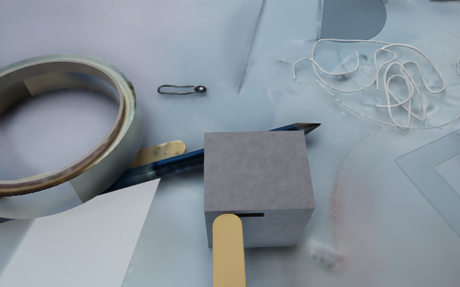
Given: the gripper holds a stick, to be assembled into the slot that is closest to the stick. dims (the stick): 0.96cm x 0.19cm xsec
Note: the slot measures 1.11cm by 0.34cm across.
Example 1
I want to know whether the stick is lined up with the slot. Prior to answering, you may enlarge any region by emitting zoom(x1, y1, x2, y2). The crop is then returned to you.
zoom(190, 167, 310, 287)
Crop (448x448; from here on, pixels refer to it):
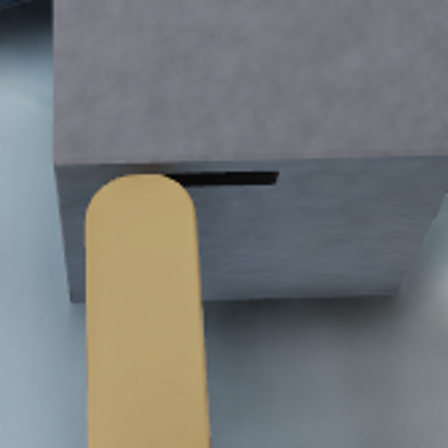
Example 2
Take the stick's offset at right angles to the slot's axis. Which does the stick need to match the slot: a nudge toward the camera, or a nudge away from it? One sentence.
It needs a nudge away from the camera.
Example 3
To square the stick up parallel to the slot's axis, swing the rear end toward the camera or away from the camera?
Away
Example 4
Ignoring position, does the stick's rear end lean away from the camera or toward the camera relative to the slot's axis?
Toward
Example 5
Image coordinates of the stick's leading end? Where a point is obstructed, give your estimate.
[139, 178]
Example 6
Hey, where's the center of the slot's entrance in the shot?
[216, 179]
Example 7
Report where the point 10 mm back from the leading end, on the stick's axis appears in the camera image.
[143, 285]
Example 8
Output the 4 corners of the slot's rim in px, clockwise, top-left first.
[156, 173], [279, 170], [276, 184], [155, 187]
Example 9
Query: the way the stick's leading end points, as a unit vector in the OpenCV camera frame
[-0.04, -0.79, 0.62]
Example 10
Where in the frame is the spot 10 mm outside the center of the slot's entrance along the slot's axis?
[223, 287]
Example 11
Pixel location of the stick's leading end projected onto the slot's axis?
[217, 188]
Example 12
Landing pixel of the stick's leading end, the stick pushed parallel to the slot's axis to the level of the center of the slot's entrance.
[139, 168]
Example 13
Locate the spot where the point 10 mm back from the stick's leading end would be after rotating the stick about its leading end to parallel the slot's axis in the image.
[142, 289]
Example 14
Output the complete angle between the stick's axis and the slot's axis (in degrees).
6
